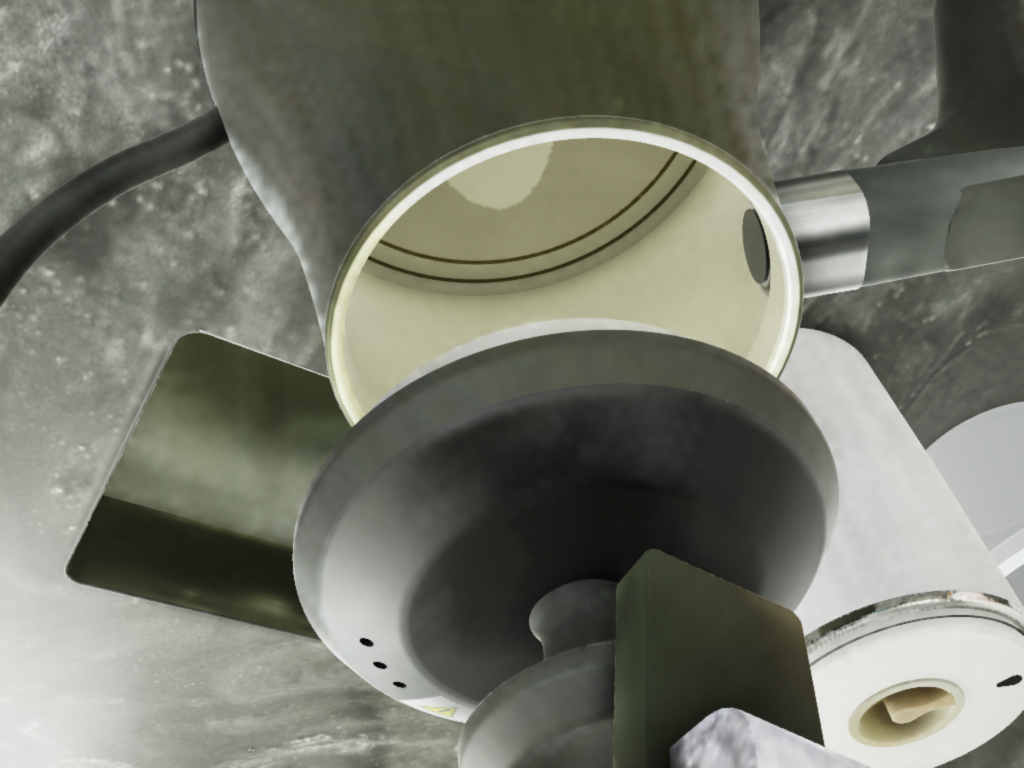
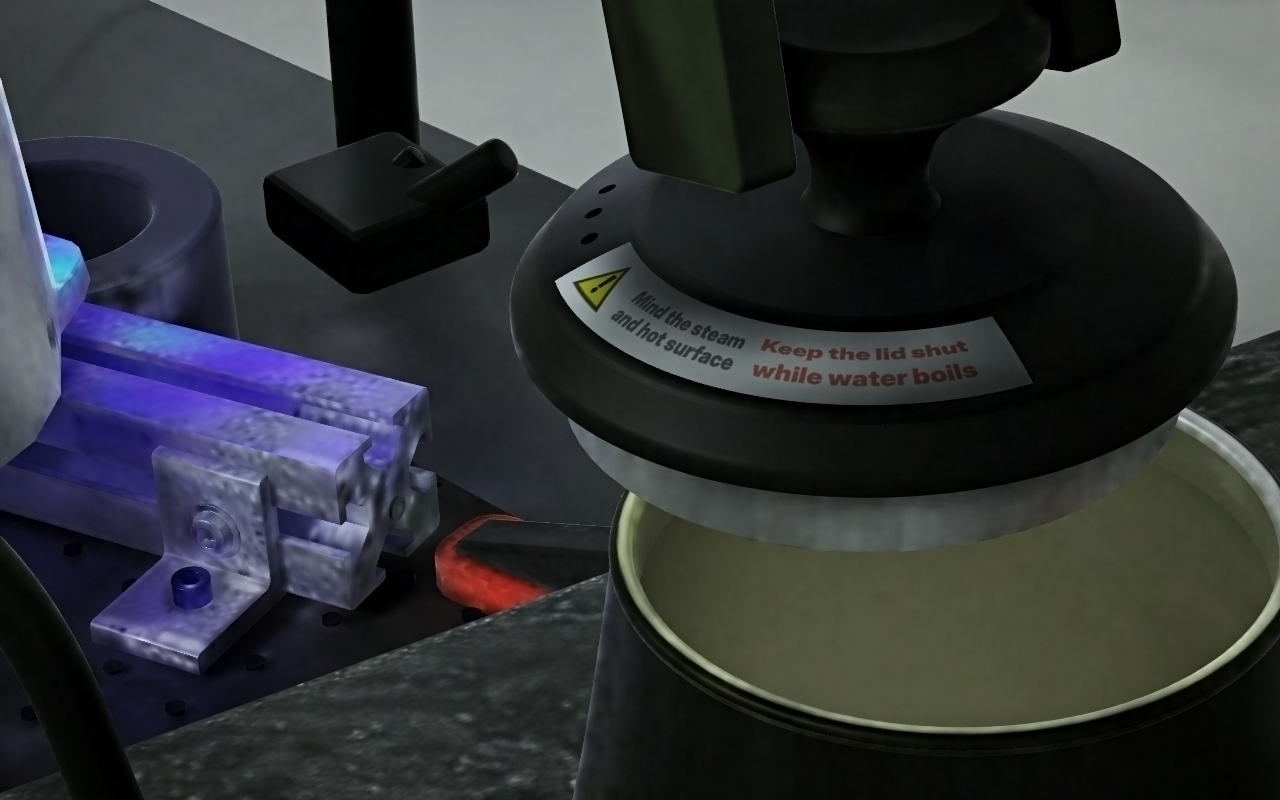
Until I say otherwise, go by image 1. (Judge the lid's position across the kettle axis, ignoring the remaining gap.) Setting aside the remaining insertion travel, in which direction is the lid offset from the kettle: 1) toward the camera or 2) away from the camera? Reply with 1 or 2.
2
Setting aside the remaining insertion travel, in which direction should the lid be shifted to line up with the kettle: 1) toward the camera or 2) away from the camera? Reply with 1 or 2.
1
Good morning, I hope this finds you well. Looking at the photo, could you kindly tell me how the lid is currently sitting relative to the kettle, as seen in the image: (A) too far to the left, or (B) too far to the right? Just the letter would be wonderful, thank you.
A
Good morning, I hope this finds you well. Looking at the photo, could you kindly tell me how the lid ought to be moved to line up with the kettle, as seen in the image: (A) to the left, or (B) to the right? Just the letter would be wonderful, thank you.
B
